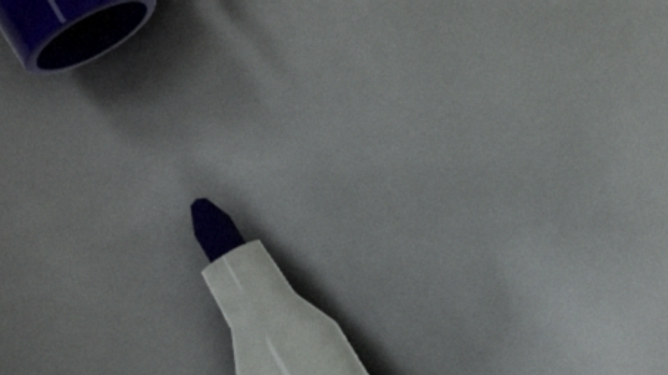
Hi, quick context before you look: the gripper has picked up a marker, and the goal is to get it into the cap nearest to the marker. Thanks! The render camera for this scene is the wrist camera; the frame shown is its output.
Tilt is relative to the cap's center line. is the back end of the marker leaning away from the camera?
no
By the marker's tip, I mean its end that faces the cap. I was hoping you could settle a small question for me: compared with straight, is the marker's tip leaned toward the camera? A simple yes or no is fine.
No
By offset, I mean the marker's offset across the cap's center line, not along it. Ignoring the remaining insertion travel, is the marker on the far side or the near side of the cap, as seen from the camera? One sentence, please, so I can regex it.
It is on the far side.
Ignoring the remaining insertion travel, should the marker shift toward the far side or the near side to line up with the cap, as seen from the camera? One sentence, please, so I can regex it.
It should shift toward the near side.
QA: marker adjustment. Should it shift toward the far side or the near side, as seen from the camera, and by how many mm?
Near side, 2 mm
